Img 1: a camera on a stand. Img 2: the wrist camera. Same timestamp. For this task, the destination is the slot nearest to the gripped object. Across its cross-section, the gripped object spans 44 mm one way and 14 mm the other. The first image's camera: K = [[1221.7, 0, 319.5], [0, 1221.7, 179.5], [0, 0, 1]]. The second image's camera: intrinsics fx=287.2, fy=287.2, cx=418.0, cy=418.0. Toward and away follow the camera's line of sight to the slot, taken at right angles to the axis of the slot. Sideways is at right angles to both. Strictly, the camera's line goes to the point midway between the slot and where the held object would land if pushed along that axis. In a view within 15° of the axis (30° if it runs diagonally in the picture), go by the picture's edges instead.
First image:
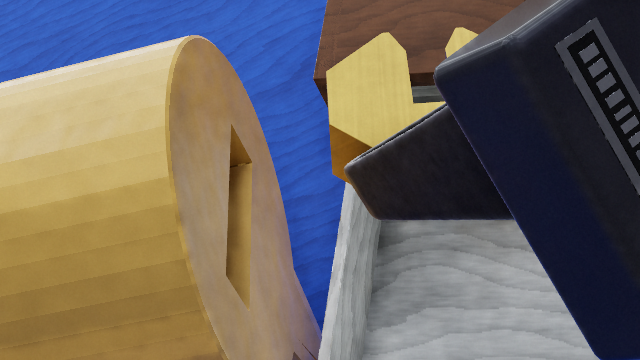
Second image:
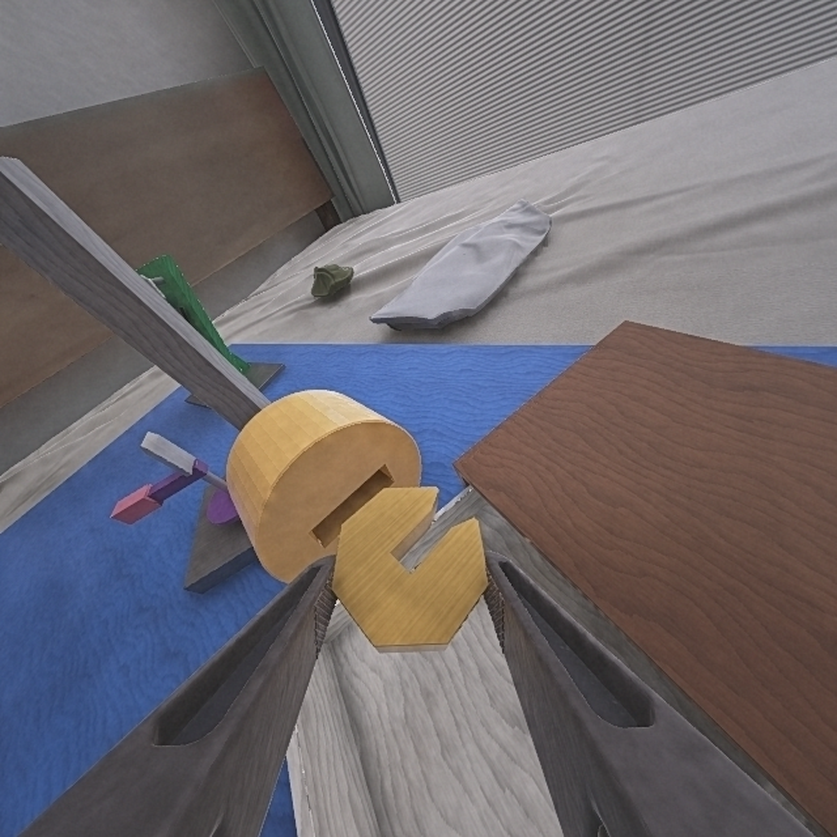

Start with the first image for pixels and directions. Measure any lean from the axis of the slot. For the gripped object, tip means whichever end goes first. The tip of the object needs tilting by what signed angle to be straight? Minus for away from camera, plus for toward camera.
-11°

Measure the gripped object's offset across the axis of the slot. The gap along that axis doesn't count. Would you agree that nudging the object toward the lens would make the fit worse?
Yes

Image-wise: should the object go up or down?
Down

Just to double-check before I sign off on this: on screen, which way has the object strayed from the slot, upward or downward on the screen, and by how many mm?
Upward, 15.9 mm

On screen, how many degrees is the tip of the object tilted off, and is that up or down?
9°, up

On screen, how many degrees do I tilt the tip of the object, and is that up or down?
9°, down

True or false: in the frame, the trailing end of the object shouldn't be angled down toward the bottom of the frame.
True
